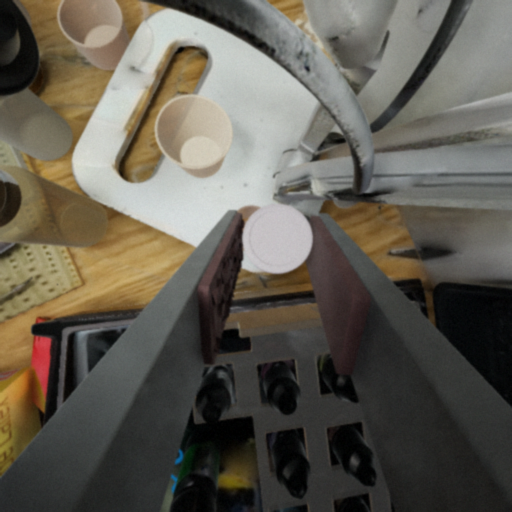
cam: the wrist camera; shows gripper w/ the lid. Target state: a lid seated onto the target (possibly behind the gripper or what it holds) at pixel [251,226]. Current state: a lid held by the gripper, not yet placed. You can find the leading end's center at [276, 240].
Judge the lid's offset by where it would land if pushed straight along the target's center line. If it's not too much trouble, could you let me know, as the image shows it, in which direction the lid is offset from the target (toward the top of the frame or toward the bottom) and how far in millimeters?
Toward the bottom of the frame, 9.6 mm
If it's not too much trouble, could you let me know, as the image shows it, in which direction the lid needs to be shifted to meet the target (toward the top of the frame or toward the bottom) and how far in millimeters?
Toward the top of the frame, 9.6 mm
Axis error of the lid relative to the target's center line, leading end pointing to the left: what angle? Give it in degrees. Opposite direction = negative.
-7
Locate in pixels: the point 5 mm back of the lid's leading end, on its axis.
[277, 238]
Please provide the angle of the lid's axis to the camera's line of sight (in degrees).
9°
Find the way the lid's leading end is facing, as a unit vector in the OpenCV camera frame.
[0.03, 0.09, 1.00]
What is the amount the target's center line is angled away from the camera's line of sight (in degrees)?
9°
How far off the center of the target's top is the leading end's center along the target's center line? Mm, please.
Hard to tell from nearly end-on: probably 29 to 42 mm. A look from the side would help.
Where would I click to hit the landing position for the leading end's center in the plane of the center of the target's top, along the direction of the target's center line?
[264, 246]
